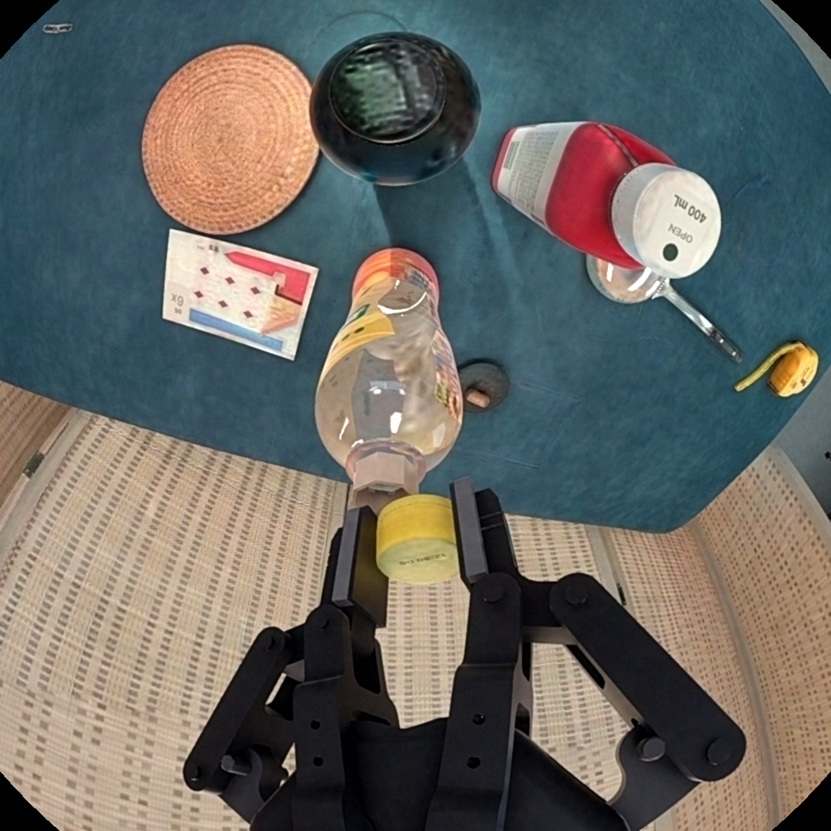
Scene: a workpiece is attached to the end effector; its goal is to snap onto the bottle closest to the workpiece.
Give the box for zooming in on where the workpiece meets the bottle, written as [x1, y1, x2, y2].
[340, 420, 590, 670]
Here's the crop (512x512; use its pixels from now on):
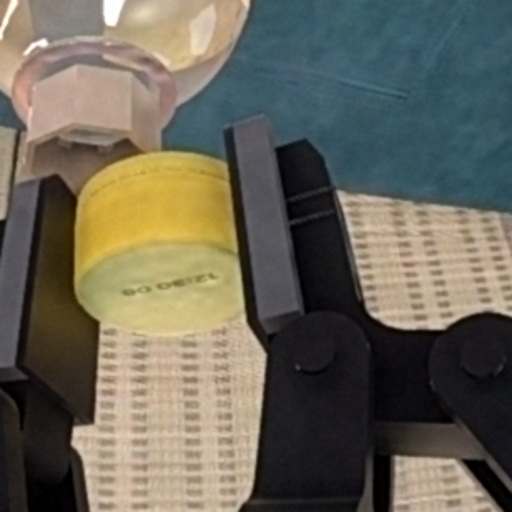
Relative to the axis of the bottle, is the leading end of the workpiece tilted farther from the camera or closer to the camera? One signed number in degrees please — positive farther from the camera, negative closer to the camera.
3
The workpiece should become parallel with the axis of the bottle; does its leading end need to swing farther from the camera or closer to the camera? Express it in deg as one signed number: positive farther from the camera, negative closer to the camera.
-3
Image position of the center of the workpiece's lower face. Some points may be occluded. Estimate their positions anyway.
(167, 208)
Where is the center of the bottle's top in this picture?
(90, 167)
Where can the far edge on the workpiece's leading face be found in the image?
(163, 257)
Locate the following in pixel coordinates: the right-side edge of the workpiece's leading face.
(255, 207)
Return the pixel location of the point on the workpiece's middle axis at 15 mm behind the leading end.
(170, 284)
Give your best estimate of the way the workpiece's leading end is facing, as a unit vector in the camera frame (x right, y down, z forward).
[-0.03, -0.60, 0.80]
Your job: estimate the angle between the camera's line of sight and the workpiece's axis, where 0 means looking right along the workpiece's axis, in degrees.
53°
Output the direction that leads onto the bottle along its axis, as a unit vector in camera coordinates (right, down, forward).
[-0.02, -0.65, 0.76]
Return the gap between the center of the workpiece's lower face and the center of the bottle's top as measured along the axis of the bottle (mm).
9 mm
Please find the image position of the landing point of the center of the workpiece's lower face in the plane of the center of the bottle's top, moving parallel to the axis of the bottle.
(165, 167)
